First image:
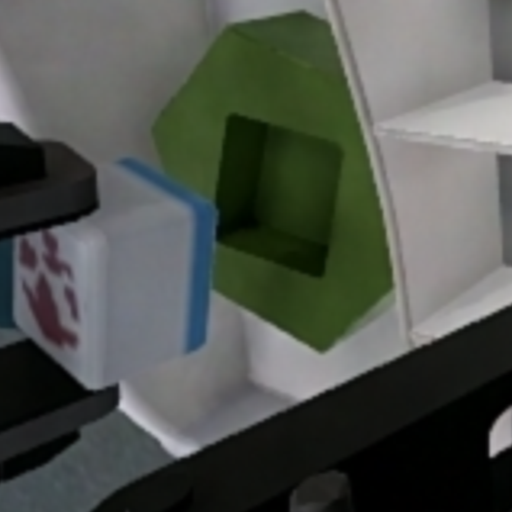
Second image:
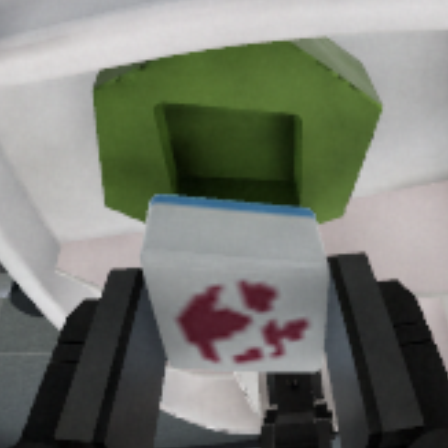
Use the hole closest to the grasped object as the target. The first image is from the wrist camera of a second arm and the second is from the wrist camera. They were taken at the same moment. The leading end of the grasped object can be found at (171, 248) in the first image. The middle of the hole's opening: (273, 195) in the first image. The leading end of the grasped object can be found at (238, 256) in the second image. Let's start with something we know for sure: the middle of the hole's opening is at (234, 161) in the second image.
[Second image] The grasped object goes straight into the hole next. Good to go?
No. Tilt the grasped object's back end 12° away from the camera, pivoting on its leading end. Shift the grasped object 3.2 mm towards the camera. Then slide it straight in.
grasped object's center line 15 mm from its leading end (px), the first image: (76, 277)
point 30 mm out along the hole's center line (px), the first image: (133, 253)
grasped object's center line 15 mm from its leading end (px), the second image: (241, 310)
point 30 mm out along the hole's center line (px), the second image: (240, 266)
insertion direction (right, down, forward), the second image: [0.00, -0.68, 0.73]
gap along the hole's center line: 25.2 mm
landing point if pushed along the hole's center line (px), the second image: (234, 171)
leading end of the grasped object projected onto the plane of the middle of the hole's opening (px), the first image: (284, 199)
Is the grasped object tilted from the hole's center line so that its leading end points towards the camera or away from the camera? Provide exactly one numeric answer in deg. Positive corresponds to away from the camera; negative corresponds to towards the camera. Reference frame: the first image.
-10
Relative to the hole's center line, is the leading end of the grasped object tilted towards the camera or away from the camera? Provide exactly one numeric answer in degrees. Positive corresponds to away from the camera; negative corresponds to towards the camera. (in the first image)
-10
